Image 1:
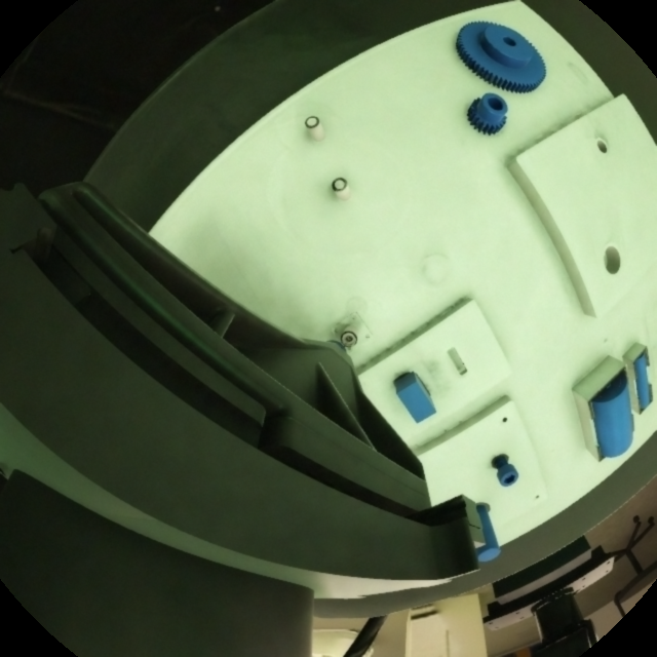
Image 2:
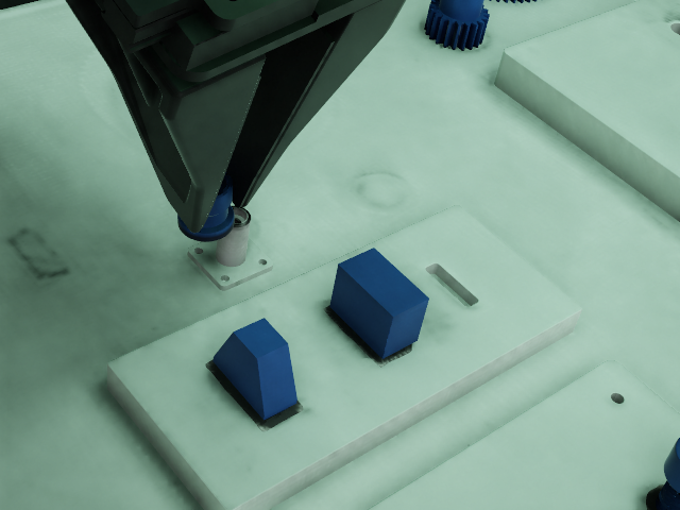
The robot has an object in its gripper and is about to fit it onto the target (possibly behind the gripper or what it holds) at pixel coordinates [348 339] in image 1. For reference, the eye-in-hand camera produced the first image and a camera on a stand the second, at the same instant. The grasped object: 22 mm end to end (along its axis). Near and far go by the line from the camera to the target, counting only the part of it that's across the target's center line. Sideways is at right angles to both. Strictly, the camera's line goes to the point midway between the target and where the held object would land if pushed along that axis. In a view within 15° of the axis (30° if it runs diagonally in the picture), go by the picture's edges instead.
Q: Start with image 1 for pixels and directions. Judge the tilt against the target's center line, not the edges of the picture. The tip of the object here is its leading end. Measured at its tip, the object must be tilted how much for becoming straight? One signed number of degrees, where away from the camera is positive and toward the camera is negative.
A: +6°
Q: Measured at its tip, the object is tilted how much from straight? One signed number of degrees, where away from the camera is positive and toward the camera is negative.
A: -6°
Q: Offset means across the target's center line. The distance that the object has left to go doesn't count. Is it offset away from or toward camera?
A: Away
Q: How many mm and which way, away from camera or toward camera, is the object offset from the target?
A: 9 mm away from the camera.
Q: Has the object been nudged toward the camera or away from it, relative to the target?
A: Away from it
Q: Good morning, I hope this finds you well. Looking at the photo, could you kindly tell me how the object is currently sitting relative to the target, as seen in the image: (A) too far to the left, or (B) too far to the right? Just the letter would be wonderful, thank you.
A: A
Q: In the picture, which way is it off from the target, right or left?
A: left
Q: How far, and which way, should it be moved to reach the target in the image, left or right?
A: 4 mm right
